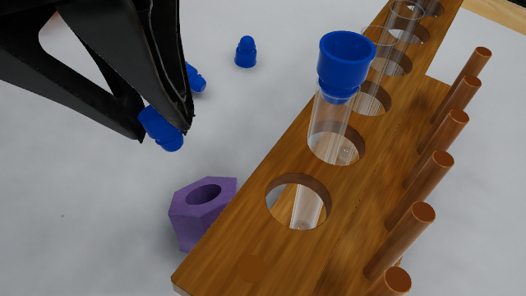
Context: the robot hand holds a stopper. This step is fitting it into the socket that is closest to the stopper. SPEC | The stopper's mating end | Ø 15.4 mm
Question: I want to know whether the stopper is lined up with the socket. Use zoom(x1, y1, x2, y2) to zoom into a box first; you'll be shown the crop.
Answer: zoom(120, 90, 280, 250)
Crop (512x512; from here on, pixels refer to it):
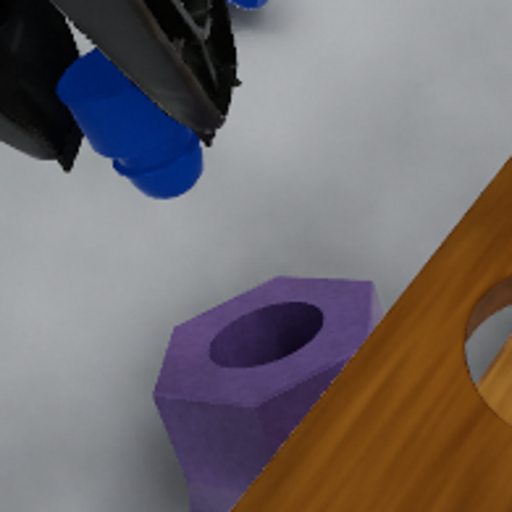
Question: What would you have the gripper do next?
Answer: Swing the stopper's back end 6° right and 11° to the far side, pivoting on its leading end. Shift the stopper 4.9 mm right. Then push it straight in.
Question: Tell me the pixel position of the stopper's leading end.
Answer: (175, 184)
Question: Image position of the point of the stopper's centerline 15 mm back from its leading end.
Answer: (131, 96)
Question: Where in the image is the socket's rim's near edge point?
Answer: (276, 360)
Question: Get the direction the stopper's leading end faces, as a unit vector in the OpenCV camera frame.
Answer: [0.27, 0.77, 0.57]
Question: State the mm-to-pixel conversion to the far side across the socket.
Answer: 3.1
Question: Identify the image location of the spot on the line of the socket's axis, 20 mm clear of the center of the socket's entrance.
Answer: (224, 216)
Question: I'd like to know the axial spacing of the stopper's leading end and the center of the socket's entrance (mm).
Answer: 27.3
